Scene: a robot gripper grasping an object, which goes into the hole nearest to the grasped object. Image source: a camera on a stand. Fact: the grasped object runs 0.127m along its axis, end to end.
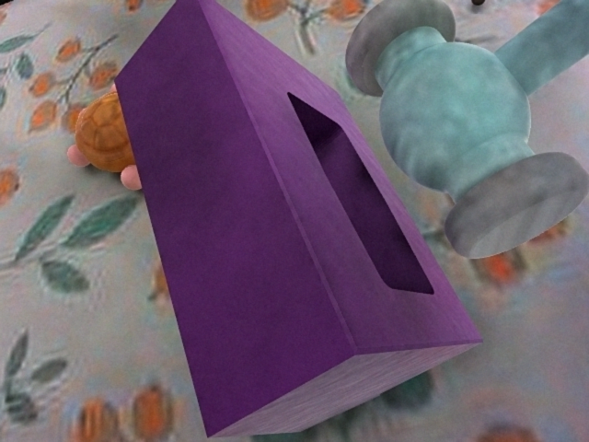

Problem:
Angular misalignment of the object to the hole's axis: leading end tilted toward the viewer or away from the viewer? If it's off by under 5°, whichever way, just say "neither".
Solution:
neither
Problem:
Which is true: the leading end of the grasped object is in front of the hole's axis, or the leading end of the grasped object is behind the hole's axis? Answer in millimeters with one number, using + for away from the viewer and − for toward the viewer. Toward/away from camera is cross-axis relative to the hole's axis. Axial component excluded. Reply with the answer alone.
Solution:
-4.3
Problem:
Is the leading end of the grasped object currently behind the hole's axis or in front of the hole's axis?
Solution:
In front
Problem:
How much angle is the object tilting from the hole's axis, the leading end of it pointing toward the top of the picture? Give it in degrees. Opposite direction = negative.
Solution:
1
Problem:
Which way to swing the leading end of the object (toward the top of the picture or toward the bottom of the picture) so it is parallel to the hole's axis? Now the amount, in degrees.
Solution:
Down, 1°
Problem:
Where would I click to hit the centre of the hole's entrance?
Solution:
[359, 189]
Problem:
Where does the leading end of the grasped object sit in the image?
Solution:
[395, 160]
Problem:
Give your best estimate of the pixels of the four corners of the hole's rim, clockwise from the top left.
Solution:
[280, 86], [343, 127], [439, 295], [383, 287]
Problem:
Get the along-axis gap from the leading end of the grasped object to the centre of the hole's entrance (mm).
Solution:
15.1 mm
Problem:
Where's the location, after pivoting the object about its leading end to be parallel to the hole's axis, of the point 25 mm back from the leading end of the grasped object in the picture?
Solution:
[470, 103]
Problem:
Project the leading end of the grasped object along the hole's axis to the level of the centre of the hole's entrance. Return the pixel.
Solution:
[355, 191]
